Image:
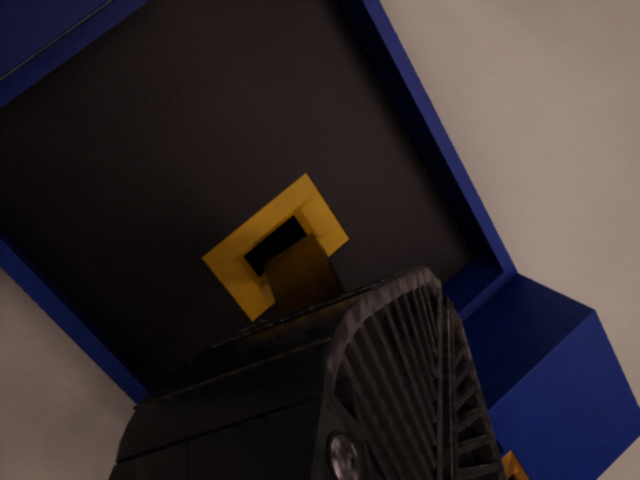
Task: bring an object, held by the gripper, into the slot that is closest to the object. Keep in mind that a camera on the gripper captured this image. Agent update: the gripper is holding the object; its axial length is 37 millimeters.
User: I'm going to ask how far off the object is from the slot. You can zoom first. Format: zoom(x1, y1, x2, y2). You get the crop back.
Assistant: zoom(200, 170, 380, 350)
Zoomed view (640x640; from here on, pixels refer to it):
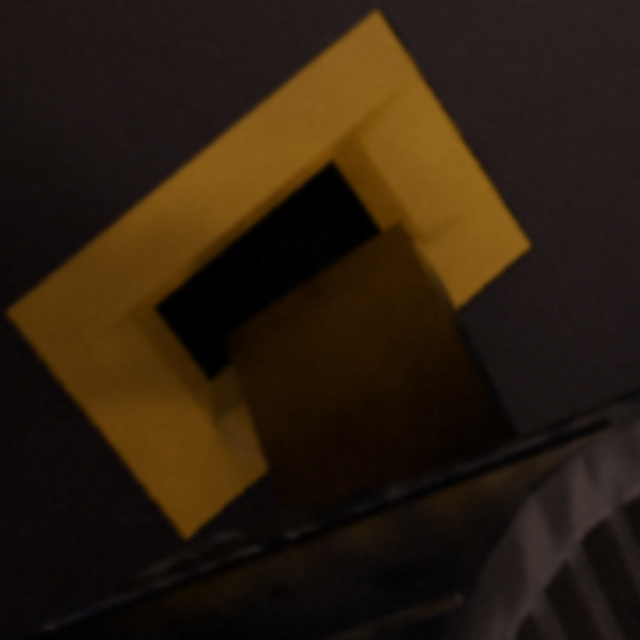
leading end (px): [332, 307]
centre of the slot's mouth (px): [281, 278]
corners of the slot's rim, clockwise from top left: [140, 312], [348, 142], [417, 245], [215, 413]
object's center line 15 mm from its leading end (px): [387, 441]
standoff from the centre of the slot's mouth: 3.4 mm
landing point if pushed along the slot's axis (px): [306, 289]
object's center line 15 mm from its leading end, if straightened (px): [458, 398]
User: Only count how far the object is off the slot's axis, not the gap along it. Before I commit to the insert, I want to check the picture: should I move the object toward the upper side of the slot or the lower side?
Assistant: Move it toward the upper side in the picture.
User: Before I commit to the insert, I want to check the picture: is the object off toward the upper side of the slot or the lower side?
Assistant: It's off toward the lower side in the picture.
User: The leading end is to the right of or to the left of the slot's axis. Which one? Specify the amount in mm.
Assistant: right, 1.5 mm
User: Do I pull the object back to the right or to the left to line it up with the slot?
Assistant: left
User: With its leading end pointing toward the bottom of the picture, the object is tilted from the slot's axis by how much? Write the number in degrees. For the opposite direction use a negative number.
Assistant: -6.9
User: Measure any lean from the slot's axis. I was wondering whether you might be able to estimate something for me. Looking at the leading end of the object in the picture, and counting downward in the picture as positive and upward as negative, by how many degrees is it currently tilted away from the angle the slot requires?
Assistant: -6.9°
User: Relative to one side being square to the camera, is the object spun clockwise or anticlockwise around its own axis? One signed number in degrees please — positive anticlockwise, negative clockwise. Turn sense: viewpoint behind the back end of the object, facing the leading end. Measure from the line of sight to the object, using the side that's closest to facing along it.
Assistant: 12.5
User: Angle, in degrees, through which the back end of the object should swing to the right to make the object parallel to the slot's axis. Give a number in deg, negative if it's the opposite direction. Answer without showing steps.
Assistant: 14.0
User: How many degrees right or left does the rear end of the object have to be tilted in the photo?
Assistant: 14.0° right.
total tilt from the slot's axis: 15.7 deg
